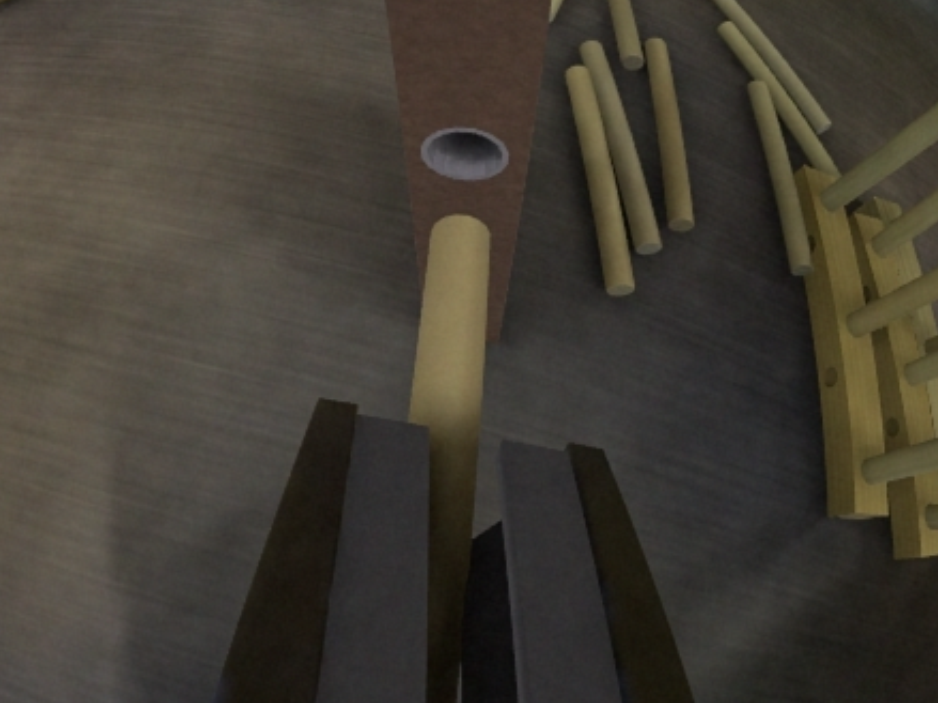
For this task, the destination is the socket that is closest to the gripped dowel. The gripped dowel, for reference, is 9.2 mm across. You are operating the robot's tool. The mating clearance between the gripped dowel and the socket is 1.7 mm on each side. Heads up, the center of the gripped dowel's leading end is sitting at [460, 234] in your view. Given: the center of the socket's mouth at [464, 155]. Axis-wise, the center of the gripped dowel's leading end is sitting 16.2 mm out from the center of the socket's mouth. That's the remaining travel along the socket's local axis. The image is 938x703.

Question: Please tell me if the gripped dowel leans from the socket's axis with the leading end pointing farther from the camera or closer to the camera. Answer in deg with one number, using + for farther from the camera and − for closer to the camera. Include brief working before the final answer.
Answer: If it were straight, the gripped dowel would be seen about 59° from end-on
It's seen about 45° from end-on
Its tail end leans 59 - 45 = 14° closer to the camera, so its leading end points farther from the camera
Final answer: 14
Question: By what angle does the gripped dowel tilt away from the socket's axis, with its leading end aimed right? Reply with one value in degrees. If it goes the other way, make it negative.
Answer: 0
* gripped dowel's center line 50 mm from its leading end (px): [433, 536]
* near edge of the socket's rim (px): [466, 131]
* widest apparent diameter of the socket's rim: 75 px
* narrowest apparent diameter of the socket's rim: 44 px
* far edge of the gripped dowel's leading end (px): [458, 254]
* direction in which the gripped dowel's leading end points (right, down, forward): [0.12, -0.92, 0.38]
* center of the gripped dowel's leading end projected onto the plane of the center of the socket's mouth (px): [467, 155]
